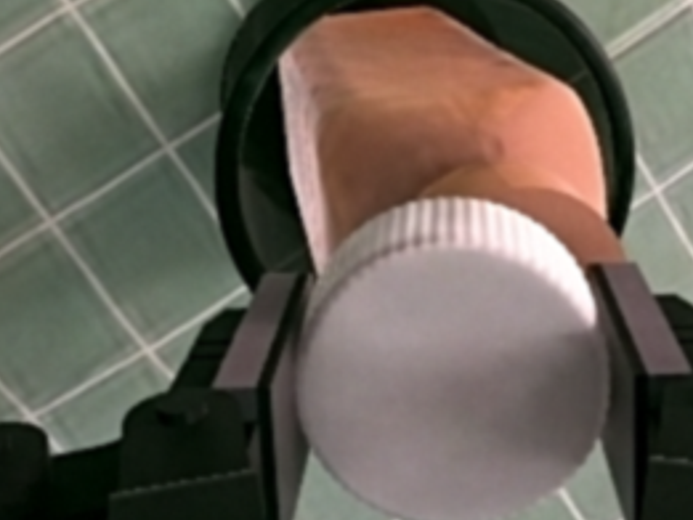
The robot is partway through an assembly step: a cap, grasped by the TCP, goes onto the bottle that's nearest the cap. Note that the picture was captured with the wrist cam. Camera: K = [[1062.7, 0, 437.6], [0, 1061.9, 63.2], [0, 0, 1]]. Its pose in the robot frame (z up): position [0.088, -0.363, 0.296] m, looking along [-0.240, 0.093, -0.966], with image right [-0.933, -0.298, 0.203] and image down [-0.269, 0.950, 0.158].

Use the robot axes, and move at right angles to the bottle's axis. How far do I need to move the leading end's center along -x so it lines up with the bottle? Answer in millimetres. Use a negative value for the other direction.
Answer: +10.7

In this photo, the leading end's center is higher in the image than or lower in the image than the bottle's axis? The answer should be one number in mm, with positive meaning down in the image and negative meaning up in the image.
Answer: +1.8

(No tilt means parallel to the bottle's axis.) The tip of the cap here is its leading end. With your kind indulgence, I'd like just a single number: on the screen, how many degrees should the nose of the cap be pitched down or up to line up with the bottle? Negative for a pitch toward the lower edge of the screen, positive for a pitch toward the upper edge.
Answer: -2°

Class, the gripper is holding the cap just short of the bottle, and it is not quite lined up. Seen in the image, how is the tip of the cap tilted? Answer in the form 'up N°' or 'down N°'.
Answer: up 2°

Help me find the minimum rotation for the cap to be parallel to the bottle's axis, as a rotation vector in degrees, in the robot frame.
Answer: [6, -11, 0]

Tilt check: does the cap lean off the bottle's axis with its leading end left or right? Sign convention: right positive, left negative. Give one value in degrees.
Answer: +12

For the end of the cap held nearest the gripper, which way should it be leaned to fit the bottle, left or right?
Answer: right

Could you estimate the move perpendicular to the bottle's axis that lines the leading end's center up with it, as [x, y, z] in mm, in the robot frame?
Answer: [-10.7, -5.3, 0.0]

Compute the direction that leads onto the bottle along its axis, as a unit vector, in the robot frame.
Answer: [0.00, 0.00, -1.00]

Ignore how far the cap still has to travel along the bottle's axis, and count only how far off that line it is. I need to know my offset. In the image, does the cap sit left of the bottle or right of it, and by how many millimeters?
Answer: Left of it, 11.8 mm

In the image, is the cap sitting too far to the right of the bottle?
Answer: No

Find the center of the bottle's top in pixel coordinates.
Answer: (520, 300)

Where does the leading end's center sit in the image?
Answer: (451, 334)

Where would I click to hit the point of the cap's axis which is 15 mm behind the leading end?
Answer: (452, 387)

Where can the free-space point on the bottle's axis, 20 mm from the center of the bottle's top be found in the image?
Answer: (563, 357)

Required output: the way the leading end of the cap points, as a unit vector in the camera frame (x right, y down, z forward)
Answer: [0.00, -0.20, 0.98]

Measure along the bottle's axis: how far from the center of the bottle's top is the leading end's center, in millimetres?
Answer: 6.0 mm

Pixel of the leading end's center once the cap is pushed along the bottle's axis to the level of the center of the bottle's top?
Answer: (442, 318)
